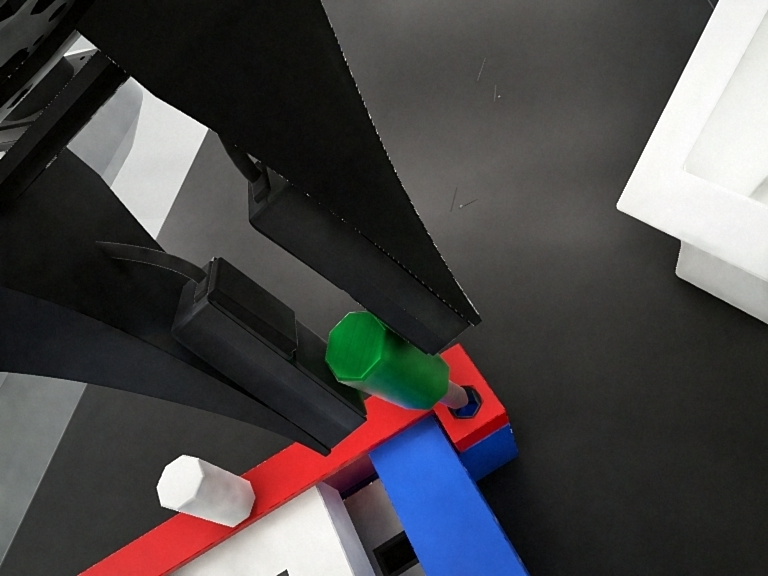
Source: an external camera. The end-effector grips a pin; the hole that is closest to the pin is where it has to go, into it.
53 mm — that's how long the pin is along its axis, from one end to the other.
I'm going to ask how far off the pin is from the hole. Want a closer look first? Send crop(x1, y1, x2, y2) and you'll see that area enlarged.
crop(390, 330, 490, 430)
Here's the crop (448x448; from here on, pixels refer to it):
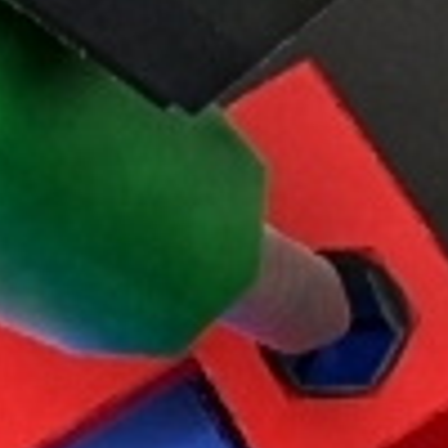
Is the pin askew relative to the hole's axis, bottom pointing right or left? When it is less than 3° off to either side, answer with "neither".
right
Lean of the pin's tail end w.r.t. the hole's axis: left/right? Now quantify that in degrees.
left, 15.5°
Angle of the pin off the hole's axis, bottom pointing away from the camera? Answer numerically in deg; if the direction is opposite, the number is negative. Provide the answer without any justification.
1.2
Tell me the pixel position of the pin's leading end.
[329, 318]
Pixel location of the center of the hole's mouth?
[330, 322]
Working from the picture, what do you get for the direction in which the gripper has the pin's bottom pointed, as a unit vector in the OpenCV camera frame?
[0.51, 0.37, 0.77]
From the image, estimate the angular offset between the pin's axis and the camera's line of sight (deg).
25.7°
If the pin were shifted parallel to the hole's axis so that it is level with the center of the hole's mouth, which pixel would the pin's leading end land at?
[330, 320]
